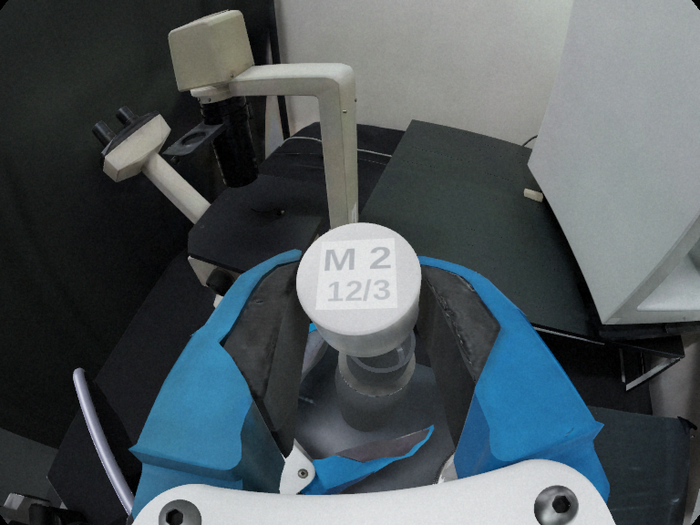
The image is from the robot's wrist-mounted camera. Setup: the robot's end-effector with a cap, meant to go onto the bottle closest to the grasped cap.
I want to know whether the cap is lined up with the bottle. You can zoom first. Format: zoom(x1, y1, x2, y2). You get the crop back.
zoom(250, 200, 490, 440)
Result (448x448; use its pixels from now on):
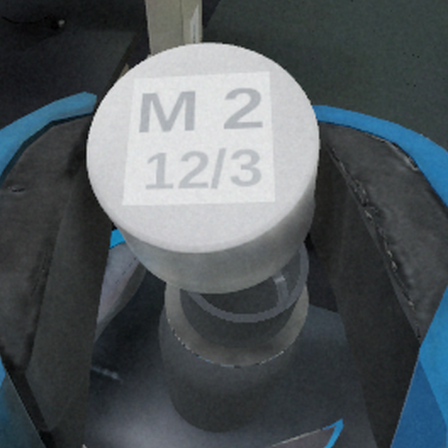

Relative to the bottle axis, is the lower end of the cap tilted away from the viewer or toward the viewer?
Away

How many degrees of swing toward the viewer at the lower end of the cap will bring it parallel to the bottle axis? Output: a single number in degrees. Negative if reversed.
11

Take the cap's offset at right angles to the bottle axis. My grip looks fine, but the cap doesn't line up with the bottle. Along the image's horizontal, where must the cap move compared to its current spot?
To the right of it.

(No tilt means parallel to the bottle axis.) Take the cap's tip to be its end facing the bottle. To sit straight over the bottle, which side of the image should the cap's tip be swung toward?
Left

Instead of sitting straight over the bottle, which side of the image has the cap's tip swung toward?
Right

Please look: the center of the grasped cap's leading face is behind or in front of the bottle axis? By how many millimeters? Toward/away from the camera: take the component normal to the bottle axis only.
3 mm in front

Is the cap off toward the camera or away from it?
toward
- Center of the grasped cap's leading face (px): (215, 196)
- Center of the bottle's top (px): (244, 260)
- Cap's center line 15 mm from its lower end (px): (207, 166)
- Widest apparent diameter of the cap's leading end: 197 px
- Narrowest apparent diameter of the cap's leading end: 181 px
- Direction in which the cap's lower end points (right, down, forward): [0.15, 0.50, 0.86]
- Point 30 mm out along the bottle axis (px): (255, 203)
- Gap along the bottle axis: 37 mm
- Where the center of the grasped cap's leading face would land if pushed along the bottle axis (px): (210, 268)
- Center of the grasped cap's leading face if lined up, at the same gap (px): (257, 187)
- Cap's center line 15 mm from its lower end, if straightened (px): (218, 153)
